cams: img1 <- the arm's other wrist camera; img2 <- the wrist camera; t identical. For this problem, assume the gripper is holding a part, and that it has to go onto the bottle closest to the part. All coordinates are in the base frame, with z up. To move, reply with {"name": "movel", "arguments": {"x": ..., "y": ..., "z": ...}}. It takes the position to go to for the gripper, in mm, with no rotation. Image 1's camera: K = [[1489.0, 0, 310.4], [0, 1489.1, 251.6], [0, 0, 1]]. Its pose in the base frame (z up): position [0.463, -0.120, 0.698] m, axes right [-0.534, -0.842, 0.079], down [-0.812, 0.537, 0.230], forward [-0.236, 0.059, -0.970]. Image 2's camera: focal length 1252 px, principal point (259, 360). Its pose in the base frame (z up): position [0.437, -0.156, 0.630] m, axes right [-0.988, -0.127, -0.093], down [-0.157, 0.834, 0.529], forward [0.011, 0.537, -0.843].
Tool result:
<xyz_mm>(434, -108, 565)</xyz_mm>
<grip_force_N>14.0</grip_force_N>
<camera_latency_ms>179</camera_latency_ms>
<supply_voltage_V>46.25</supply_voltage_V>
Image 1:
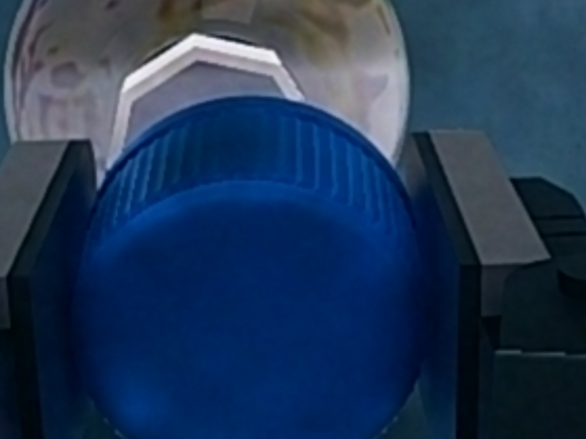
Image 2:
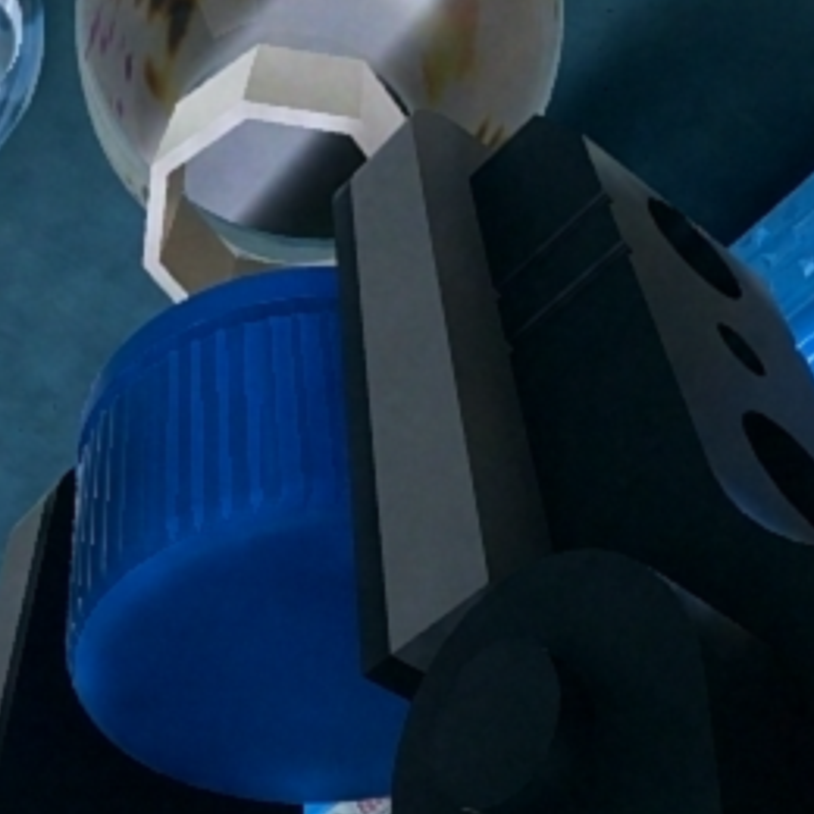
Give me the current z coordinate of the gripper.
565

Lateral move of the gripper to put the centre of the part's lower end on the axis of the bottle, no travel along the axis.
{"name": "movel", "arguments": {"x": 438, "y": -107, "z": 565}}

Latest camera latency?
179 ms

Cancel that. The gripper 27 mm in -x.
{"name": "movel", "arguments": {"x": 407, "y": -108, "z": 565}}
